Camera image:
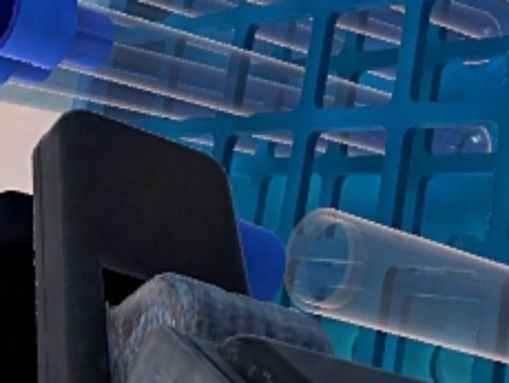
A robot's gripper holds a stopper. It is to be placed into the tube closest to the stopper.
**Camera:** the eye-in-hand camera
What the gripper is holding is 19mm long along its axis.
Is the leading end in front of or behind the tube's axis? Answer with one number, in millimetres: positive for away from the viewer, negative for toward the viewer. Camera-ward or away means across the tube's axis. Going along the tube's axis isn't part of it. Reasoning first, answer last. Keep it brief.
Leading end at (264, 275), tube at (318, 259)
Gap along the axis ≈ 1.7 mm
Pushed straight in, it lands at (275, 277)
Its miss has a component of 37.0 px away from the viewer
Scale that way ≈ 5.73 px/mm
Offset = 37.0 / 5.73 = 6.5 mm
Final answer: 6.5

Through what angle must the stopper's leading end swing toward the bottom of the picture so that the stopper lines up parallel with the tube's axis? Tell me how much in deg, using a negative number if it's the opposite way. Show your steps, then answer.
Leading end at (264, 275)
10 mm back along its center line: (192, 248)
If it were straight, that would be at (198, 257)
The difference has a component of 7.0 px toward the top of the picture
At about 9.05 px/mm, that's 7.0 / 9.05 = 0.8 mm
Its rear end leans asin(0.8 / 10) = 5° that way, so its leading end points toward the bottom of the picture
Final answer: -5

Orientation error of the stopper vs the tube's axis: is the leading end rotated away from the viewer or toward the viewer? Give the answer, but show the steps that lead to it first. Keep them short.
Leading end at (264, 275)
10 mm back along its center line: (192, 248)
If it were straight, that would be at (198, 257)
The difference has a component of 9.6 px away from the viewer
At about 5.28 px/mm, that's 9.6 / 5.28 = 1.8 mm
Its rear end leans asin(1.8 / 10) = 10° that way, so its leading end points toward the viewer
Final answer: Toward
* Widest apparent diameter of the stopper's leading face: 87 px
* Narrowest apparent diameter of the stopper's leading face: 42 px
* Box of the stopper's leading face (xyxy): [240, 233, 289, 317]
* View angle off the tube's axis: 48°
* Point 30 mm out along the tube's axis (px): (103, 197)
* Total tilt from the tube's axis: 11°
